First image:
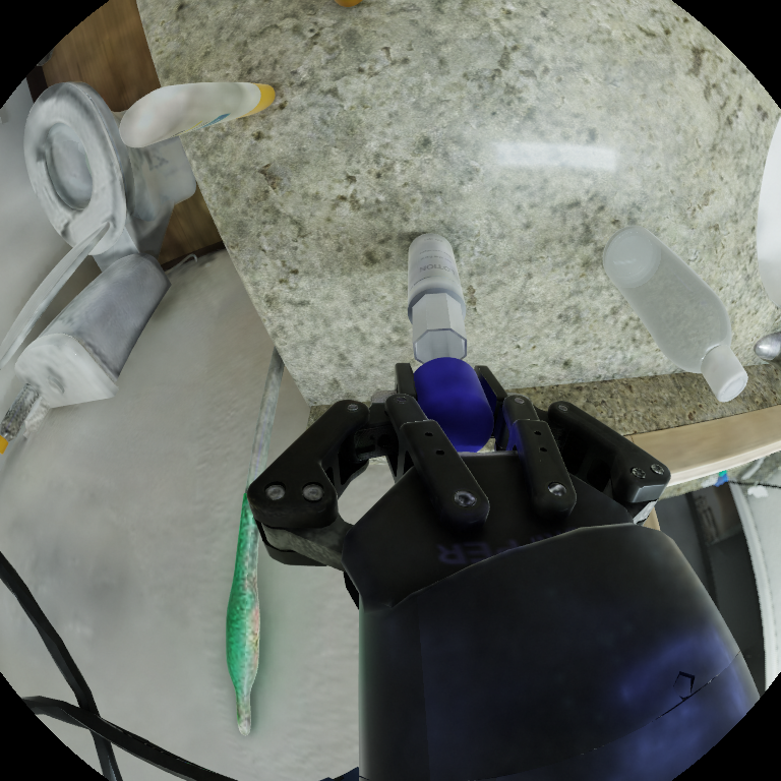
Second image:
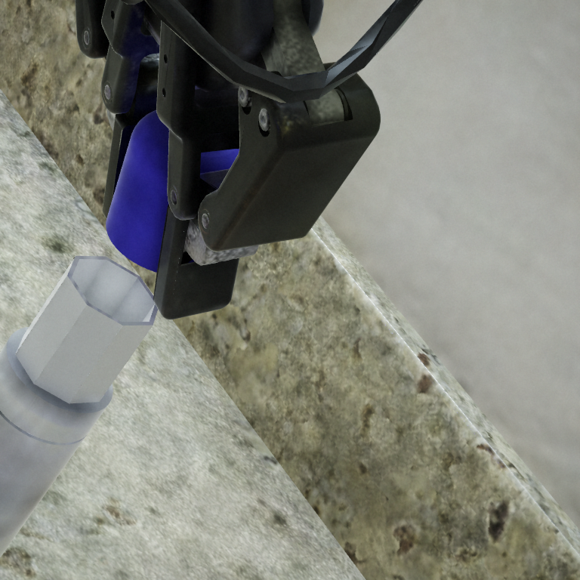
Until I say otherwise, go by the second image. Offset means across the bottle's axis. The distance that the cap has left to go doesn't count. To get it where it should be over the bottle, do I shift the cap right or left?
left
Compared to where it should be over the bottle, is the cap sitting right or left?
right
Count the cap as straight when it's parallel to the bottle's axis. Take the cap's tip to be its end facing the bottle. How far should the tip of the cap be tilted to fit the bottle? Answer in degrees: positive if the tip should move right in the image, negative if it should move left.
-14°
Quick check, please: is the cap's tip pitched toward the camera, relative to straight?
No
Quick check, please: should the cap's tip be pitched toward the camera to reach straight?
Yes
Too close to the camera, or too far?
Too far.
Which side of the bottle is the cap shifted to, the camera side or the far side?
The far side, 5.8 mm.
